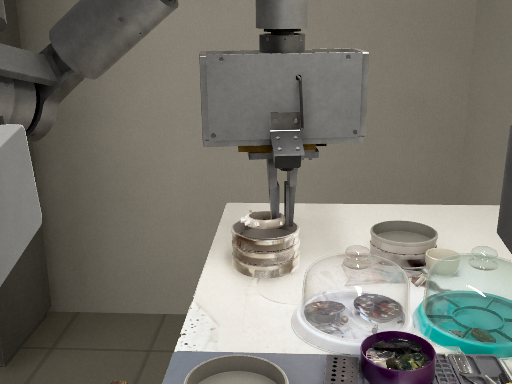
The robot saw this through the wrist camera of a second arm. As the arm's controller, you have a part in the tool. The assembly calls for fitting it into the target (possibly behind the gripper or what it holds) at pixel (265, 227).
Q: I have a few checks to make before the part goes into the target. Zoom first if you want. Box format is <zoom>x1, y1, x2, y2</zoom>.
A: <zoom>190, 160, 320, 290</zoom>
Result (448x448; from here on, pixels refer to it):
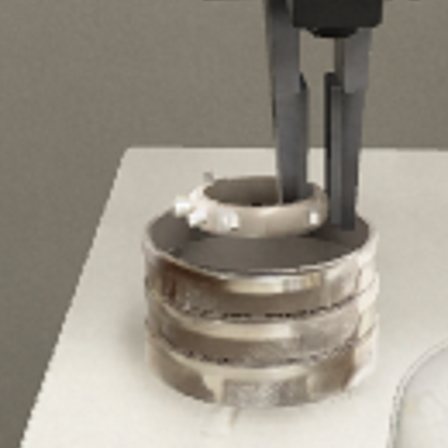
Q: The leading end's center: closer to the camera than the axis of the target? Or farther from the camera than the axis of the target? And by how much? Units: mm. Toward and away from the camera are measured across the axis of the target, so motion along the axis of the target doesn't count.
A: Hard to tell from this view: probably between 2.0 mm closer and 11.0 mm farther. I'd look again from closer, or from another side.
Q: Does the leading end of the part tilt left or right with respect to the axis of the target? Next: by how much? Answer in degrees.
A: 0 deg
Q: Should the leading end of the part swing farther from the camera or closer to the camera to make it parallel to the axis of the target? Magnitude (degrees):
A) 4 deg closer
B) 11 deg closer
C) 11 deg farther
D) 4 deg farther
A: D
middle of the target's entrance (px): (259, 231)
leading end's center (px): (259, 221)
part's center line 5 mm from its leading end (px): (258, 204)
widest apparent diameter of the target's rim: 220 px
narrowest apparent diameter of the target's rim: 75 px
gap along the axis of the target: 2.9 mm
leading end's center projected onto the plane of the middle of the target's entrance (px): (259, 230)
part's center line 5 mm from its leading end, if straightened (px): (259, 204)
